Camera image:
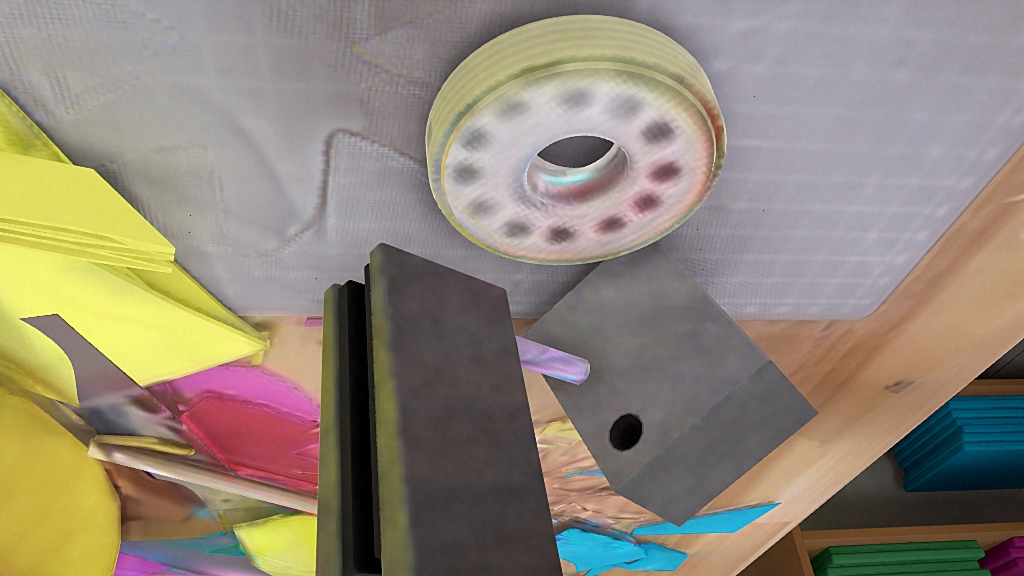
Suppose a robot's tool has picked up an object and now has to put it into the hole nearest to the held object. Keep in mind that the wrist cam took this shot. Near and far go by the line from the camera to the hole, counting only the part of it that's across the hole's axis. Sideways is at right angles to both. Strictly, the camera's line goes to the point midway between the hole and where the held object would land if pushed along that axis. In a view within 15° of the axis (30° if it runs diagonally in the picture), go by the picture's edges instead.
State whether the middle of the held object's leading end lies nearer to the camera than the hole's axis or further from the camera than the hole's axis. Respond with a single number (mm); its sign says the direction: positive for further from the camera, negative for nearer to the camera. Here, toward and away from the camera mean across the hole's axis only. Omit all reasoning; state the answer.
11.1
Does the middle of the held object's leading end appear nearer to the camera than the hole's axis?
no
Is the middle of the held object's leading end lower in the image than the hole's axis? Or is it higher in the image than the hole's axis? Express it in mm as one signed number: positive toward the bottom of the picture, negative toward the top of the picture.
-5.3
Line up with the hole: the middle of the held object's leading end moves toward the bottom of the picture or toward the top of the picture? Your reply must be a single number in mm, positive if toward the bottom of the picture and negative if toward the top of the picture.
5.3
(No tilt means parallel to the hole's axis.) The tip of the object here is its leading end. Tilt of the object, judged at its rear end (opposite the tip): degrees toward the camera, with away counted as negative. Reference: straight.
-5°
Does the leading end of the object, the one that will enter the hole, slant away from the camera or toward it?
toward
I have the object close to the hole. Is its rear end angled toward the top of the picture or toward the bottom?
Bottom
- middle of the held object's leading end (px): [580, 371]
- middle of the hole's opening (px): [625, 432]
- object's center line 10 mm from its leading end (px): [549, 361]
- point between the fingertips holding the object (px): [417, 293]
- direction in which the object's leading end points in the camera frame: [0.73, 0.29, 0.62]
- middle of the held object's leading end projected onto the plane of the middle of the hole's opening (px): [605, 389]
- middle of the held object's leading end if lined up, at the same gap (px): [601, 415]
